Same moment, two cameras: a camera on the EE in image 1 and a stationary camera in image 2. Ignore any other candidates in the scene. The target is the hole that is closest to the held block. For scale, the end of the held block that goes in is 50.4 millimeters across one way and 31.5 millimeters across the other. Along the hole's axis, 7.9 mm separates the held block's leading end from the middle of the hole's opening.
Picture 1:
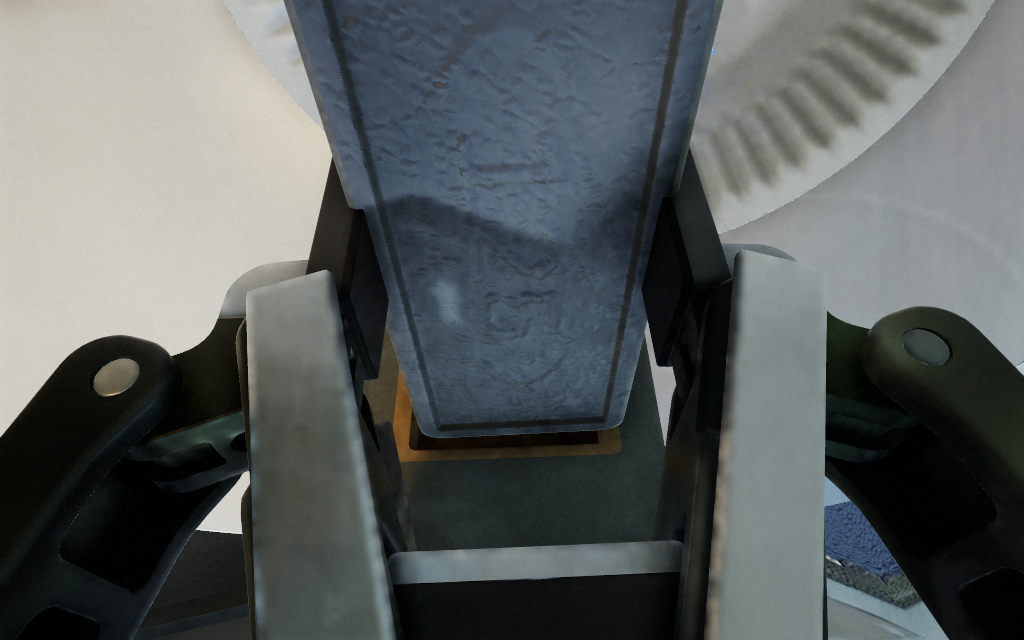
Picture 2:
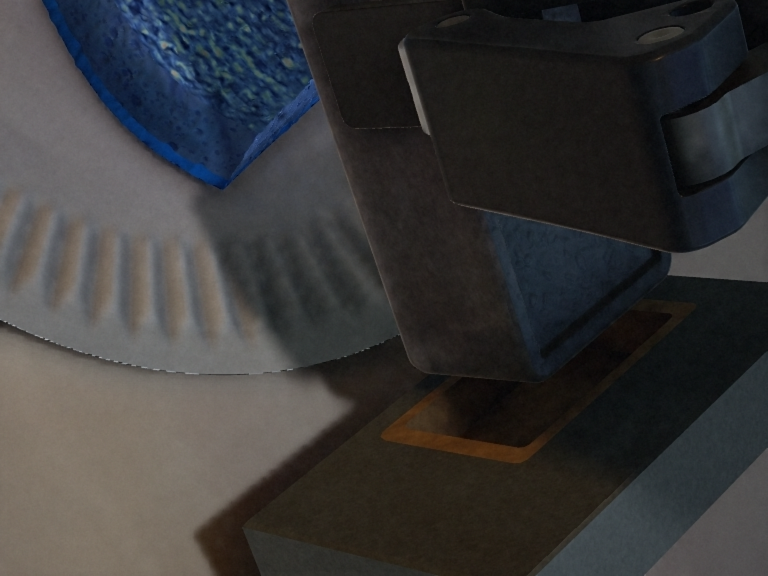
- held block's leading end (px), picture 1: (519, 383)
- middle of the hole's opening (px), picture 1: (504, 393)
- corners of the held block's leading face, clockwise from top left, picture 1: (432, 340), (599, 331), (615, 431), (428, 441)
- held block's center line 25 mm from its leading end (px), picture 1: (517, 327)
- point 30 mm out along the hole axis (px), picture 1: (497, 331)
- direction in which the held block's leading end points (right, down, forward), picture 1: [0.03, 0.61, 0.79]
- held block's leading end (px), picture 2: (548, 325)
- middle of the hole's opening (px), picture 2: (540, 370)
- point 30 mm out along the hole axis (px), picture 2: (498, 236)
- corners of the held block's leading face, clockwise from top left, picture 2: (418, 378), (554, 270), (675, 274), (540, 390)
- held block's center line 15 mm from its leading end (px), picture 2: (527, 258)
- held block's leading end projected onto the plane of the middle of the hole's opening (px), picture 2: (558, 360)
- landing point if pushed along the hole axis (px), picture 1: (520, 397)
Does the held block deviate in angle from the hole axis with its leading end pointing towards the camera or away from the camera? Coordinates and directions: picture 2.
towards
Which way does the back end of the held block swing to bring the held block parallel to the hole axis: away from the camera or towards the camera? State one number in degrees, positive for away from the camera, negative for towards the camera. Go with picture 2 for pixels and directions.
-2
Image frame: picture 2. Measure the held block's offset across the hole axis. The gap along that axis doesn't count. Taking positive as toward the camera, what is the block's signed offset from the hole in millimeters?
-1.9 mm
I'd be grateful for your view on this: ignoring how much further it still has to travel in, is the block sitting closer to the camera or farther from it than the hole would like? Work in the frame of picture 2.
farther
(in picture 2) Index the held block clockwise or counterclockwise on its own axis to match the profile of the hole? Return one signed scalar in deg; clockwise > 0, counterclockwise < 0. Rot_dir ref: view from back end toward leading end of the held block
1
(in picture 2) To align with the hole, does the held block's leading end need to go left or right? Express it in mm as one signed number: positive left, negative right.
4.1
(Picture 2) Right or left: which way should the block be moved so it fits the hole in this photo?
left
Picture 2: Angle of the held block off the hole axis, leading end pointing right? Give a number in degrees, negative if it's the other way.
0
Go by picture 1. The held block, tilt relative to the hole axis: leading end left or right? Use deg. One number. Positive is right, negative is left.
-1
